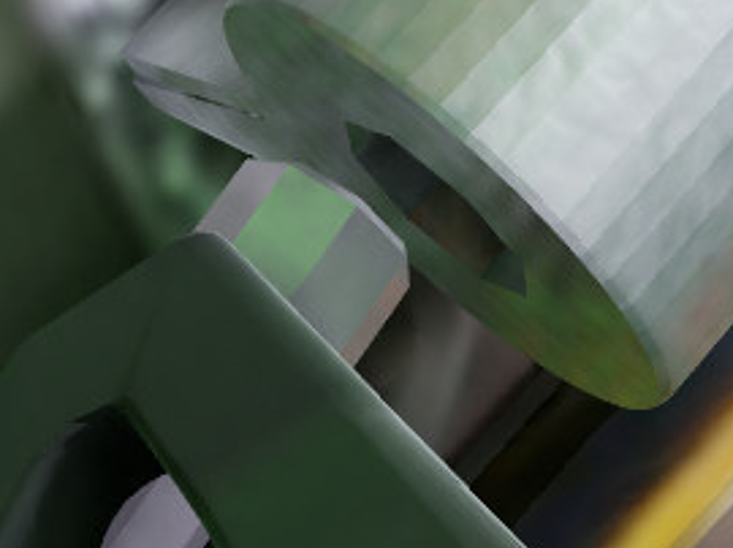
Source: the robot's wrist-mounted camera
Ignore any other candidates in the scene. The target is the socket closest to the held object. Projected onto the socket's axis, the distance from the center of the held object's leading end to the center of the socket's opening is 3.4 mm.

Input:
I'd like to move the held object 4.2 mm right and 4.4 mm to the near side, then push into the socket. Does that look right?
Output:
No. Tilt the held object's back end 7 degrees left and 6 degrees to the far side, pivoting on its leading end. Then make that move, and push it straight in.
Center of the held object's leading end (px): [334, 214]
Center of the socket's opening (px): [435, 209]
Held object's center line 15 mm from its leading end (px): [188, 418]
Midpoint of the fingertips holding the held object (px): [199, 373]
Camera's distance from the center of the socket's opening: 18.4 cm
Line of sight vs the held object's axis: 73 degrees
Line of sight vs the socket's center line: 78 degrees
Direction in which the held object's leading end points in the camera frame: [0.54, -0.72, 0.43]
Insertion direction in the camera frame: [0.66, -0.68, 0.32]
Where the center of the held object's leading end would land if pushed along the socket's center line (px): [373, 172]
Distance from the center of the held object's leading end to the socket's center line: 6.1 mm
